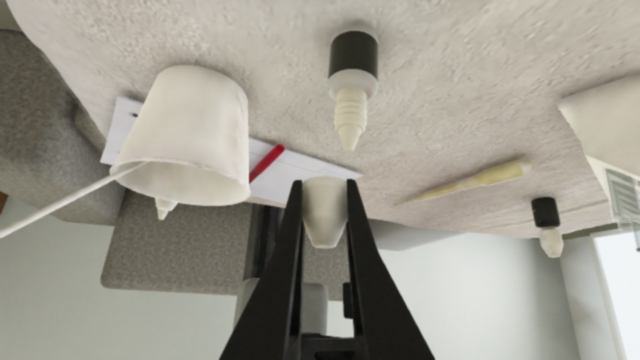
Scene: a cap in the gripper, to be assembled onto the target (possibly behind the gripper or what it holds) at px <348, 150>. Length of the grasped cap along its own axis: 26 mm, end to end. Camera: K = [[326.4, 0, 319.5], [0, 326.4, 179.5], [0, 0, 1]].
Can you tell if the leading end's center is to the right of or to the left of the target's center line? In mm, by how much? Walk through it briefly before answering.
Leading end at [325, 184], target at [348, 150]
Gap along the axis ≈ 11.9 mm
Pushed straight on, it lands at [326, 158]
Its miss has a component of 21.9 px to the left
Scale that way ≈ 2.4 px/mm
Offset = 21.9 / 2.4 = 9.1 mm
So: Left, 9.1 mm

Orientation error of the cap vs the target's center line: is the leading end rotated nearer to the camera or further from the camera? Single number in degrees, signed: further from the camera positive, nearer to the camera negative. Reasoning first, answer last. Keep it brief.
Leading end at [325, 184]
20 mm back along its center line: [324, 232]
If it were straight, that would be at [323, 232]
The difference has a component of 0.1 px further from the camera
At about 0.54 px/mm, that's 0.1 / 0.54 = 0.2 mm
Its back end leans asin(0.2 / 20) = 1° that way, so its leading end points nearer to the camera
So: -1

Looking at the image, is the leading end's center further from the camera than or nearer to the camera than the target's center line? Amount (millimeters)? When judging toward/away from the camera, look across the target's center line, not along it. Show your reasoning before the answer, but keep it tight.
Leading end at [325, 184], target at [348, 150]
Gap along the axis ≈ 11.9 mm
Pushed straight on, it lands at [326, 158]
Its miss has a component of 8.3 px further from the camera
Scale that way ≈ 1.04 px/mm
Offset = 8.3 / 1.04 = 8.0 mm
So: Further, 8.0 mm

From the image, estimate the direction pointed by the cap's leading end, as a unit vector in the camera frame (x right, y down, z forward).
[0.03, -0.94, 0.35]

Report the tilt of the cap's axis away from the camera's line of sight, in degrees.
70°

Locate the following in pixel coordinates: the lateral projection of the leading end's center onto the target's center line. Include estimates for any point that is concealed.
[348, 178]

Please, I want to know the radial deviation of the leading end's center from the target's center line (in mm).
12.2 mm
